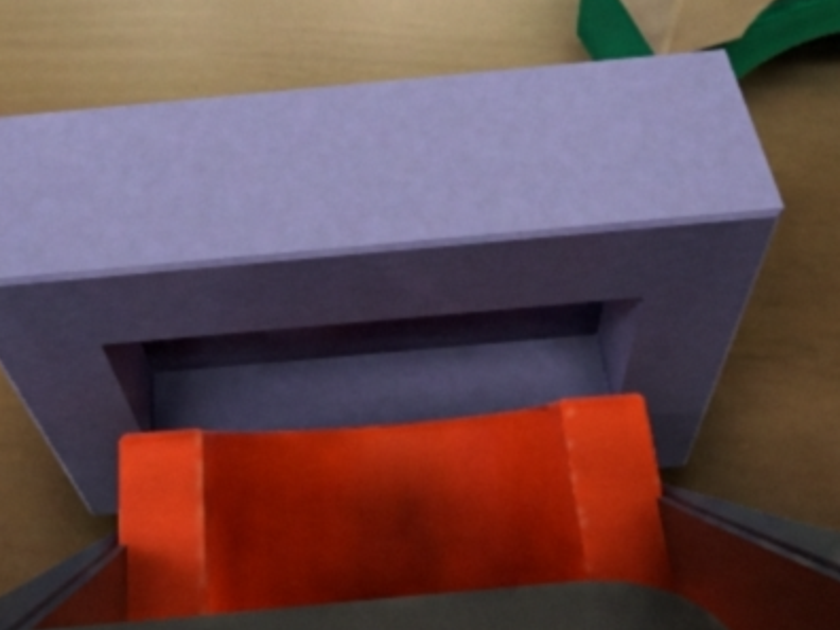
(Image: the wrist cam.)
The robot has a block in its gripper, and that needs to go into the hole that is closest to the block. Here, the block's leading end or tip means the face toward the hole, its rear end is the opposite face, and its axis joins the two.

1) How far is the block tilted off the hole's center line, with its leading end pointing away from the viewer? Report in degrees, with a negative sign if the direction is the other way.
-17
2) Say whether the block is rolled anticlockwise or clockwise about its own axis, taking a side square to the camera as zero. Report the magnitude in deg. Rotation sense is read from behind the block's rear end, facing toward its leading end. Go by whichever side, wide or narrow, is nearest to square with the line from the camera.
clockwise, 1 degree
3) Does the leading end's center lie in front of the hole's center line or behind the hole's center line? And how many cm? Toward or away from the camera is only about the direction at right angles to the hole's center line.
in front, 0.21 cm
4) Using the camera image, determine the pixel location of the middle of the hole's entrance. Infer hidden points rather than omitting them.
(376, 381)
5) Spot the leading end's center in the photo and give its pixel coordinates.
(379, 422)
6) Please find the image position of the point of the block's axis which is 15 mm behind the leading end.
(391, 559)
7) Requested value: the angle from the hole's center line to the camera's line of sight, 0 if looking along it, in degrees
67 degrees
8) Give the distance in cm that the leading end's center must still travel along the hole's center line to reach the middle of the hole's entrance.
0.60 cm
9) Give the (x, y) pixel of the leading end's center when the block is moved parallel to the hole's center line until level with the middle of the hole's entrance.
(374, 374)
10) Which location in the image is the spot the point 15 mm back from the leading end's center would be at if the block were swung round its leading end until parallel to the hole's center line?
(391, 553)
